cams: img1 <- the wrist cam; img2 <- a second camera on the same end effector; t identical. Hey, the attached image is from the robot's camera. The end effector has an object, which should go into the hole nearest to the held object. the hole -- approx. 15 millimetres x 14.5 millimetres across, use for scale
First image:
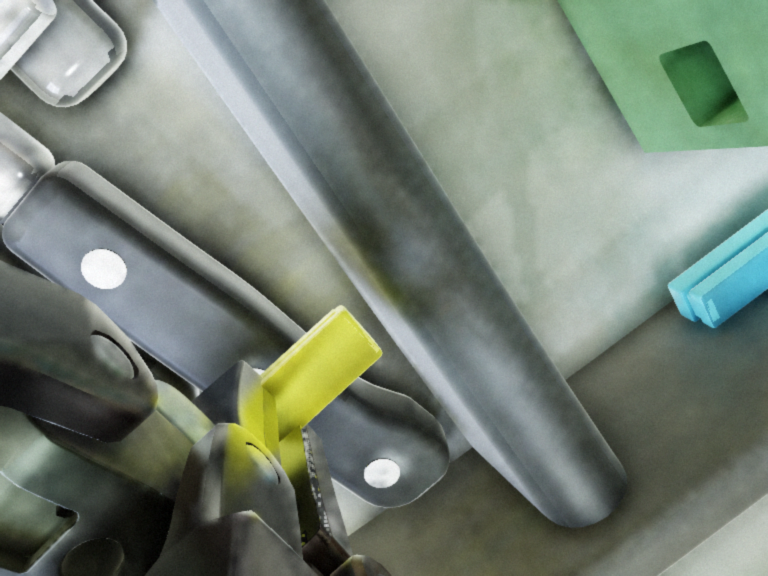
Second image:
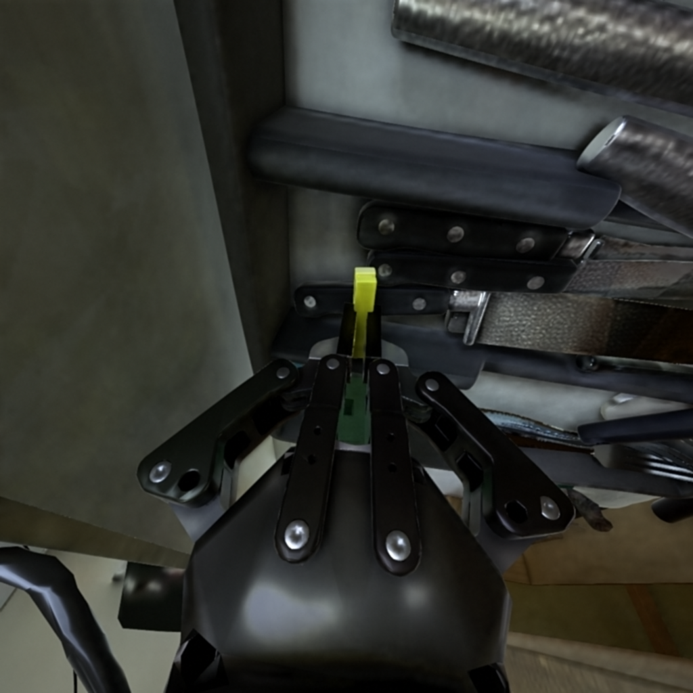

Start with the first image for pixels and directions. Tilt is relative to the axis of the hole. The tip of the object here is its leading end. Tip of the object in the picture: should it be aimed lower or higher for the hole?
lower

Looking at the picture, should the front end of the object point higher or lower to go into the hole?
lower

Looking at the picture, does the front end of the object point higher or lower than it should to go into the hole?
higher
